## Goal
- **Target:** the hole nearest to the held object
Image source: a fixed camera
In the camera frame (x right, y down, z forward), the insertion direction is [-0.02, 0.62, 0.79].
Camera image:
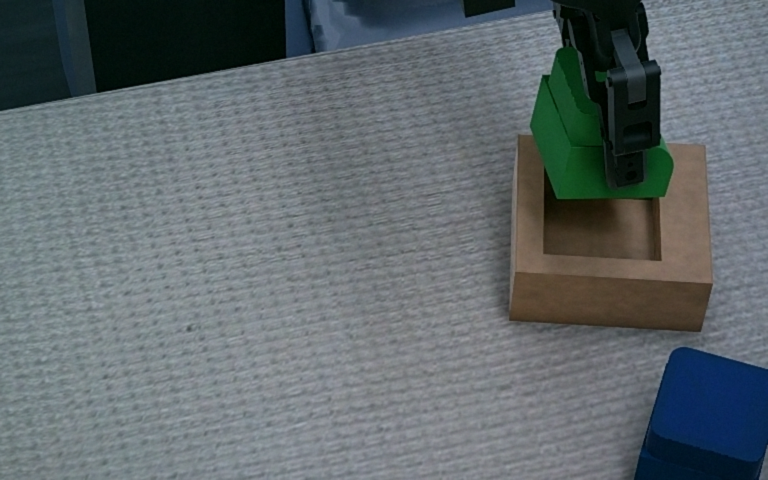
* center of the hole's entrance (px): (601, 211)
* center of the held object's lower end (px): (596, 160)
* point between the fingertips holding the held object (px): (609, 139)
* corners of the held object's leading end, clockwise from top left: (529, 125), (633, 124), (665, 197), (557, 199)
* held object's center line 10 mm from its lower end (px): (600, 147)
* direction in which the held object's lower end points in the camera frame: [-0.14, 0.73, 0.66]
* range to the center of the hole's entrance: 112.5 cm
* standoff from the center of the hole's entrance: 36.0 mm
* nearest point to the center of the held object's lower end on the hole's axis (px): (608, 171)
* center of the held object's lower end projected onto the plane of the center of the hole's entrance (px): (589, 201)
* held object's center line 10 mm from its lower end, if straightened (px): (598, 149)
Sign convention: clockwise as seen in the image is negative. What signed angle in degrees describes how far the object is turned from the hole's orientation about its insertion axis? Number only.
13.5
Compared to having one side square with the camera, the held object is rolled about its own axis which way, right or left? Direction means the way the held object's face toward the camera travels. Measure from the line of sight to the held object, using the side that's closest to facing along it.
right
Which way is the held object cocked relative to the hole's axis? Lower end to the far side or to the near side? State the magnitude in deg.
near side, 10.9°
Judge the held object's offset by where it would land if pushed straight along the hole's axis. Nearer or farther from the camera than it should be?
farther
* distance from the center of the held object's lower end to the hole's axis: 9.8 mm
